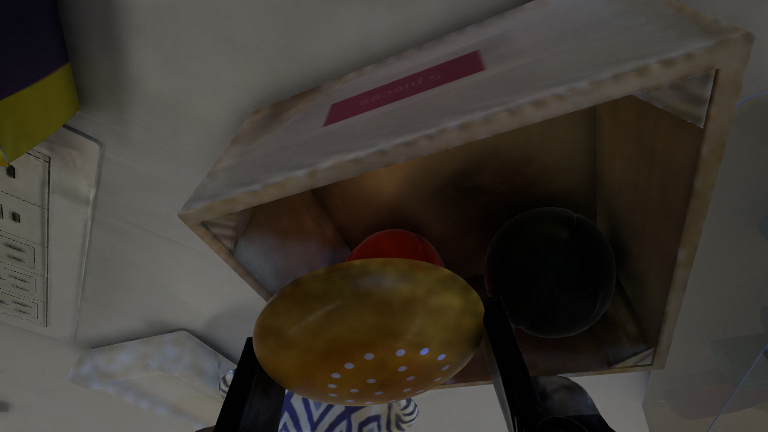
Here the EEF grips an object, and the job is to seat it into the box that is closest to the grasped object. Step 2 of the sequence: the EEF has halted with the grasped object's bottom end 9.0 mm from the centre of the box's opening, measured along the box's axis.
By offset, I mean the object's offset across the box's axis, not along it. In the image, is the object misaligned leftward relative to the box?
Yes
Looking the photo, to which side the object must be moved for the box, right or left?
Right
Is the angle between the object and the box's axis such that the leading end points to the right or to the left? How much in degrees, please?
10° left
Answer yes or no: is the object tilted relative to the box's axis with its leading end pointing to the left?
yes
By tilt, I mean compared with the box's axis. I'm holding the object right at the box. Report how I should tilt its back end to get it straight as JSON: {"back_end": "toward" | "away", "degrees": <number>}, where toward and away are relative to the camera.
{"back_end": "toward", "degrees": 2}
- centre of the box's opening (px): x=462, y=304
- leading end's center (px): x=371, y=325
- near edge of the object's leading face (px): x=359, y=255
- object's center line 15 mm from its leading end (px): x=375, y=371
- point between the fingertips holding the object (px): x=375, y=316
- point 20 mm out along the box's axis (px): x=468, y=362
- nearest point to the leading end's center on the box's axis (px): x=465, y=328
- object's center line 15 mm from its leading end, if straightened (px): x=366, y=370
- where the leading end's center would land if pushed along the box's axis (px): x=373, y=301
